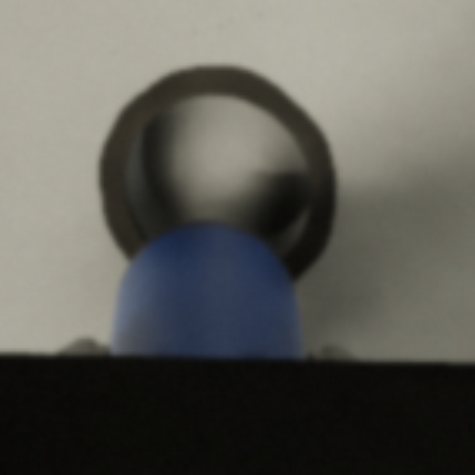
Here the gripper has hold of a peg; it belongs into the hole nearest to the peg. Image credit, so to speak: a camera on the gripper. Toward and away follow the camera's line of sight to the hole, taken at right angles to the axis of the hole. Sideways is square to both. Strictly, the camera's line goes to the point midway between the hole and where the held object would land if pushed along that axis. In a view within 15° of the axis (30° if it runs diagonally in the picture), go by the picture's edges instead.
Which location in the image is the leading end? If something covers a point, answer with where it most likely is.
(206, 311)

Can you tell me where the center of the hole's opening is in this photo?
(217, 188)

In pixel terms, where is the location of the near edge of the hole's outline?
(250, 102)

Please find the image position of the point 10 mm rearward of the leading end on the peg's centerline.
(206, 350)

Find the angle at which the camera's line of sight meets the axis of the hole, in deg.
23°

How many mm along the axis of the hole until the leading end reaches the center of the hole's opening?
5.2 mm

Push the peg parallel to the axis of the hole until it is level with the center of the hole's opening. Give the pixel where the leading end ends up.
(215, 285)

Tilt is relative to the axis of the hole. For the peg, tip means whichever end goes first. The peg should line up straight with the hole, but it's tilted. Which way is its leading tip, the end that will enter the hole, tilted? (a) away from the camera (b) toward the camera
a

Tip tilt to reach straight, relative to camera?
10° toward the camera.

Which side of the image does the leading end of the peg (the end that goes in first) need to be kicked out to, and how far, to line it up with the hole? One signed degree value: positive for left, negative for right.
-6°

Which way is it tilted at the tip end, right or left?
left

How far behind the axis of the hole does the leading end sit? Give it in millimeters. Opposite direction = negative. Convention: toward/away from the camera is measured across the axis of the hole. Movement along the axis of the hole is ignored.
8.5

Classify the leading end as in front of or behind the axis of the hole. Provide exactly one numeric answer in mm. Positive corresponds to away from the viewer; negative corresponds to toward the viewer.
8.5
